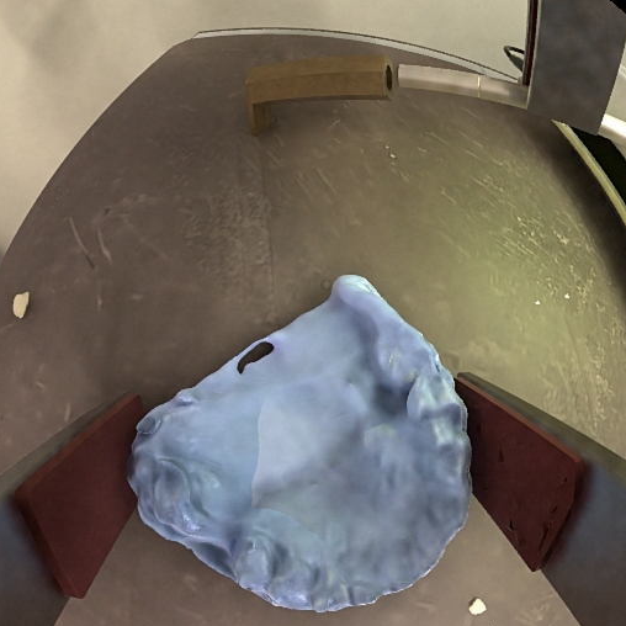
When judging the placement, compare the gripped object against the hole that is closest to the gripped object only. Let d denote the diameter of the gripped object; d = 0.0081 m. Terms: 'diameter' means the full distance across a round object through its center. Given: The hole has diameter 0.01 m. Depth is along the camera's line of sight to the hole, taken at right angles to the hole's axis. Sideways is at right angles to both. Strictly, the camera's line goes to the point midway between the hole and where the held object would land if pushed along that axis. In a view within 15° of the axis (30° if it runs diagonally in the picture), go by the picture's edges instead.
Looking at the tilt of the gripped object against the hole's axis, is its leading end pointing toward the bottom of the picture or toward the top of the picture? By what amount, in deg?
Up, 2 degrees

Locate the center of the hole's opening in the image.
[389, 78]

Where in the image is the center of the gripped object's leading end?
[398, 75]

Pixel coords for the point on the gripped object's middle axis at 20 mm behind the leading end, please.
[461, 83]

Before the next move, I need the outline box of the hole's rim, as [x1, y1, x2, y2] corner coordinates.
[386, 65, 392, 91]

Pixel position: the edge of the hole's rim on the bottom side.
[390, 91]

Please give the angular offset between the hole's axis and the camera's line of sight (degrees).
78 degrees

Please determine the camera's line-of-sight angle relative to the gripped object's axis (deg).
80 degrees

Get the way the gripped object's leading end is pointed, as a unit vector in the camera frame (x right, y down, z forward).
[-0.90, -0.27, 0.34]

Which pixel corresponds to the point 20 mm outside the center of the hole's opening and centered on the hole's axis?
[449, 82]

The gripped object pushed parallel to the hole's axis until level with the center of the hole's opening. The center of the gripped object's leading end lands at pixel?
[385, 75]

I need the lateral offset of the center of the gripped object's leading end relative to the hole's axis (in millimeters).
6.3 mm
